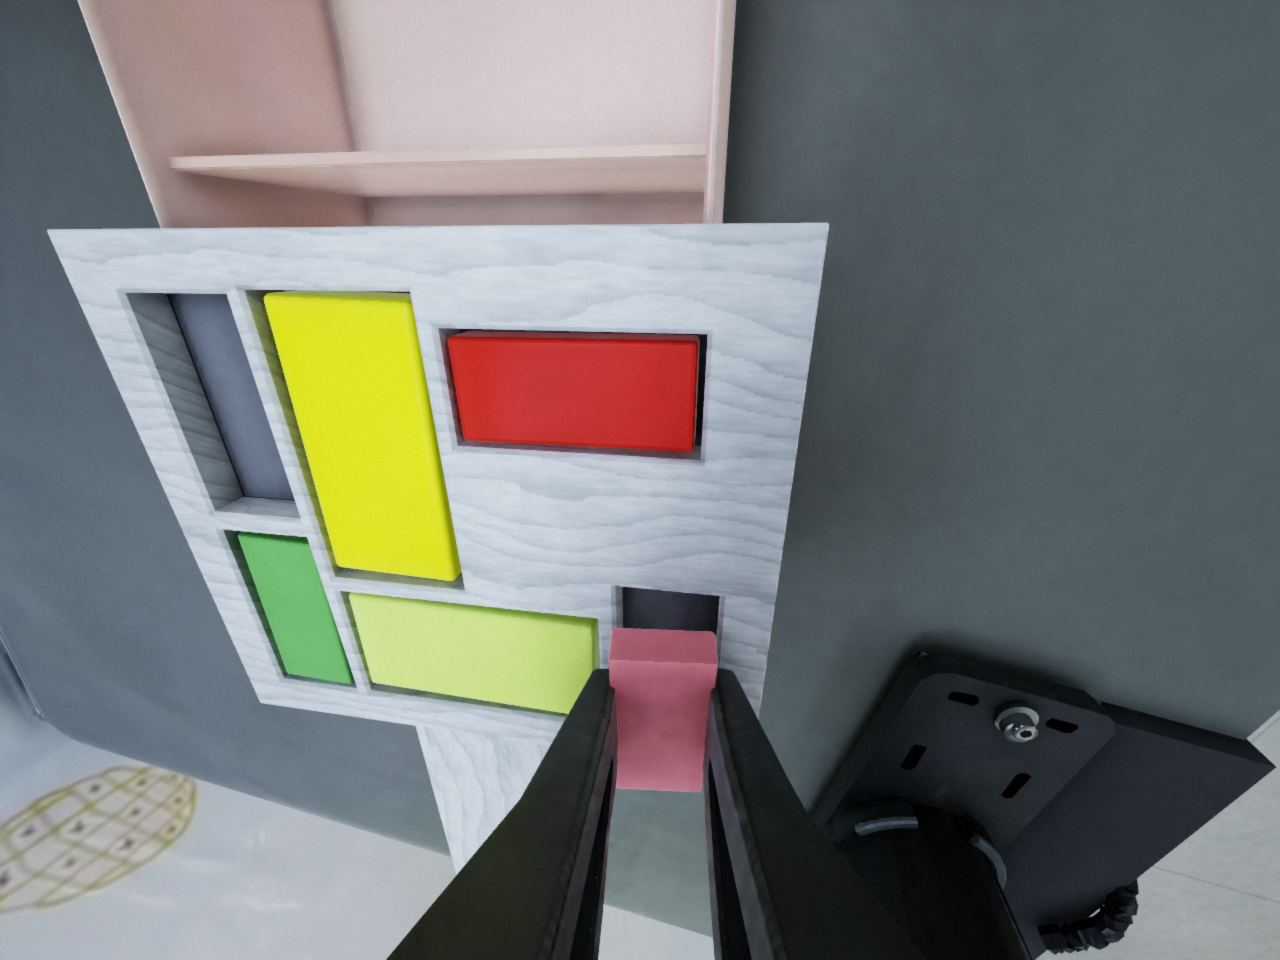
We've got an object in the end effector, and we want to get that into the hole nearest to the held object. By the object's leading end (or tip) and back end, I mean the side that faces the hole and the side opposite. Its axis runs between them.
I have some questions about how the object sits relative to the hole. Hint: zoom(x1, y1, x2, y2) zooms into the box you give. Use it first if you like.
zoom(500, 530, 810, 840)
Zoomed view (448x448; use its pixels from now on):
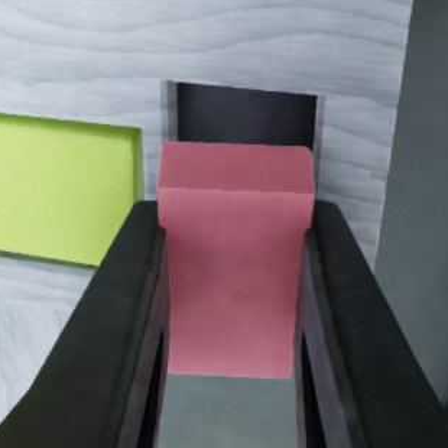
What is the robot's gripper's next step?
Swing the object's back end 7° left and 6° to the near side, pivoting on its leading end. Then guide it straight in.
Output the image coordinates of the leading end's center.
(232, 245)
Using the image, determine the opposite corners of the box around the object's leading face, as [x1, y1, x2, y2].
[161, 138, 311, 331]
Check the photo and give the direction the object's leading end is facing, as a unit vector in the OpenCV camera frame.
[0.05, -0.53, 0.85]
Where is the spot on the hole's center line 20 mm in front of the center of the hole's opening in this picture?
(220, 336)
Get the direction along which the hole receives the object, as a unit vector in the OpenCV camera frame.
[0.16, -0.42, 0.90]
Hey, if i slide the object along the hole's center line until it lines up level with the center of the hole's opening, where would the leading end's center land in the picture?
(237, 212)
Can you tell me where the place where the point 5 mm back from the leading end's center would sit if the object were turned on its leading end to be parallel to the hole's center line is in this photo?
(227, 274)
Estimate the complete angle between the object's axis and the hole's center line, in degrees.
9°
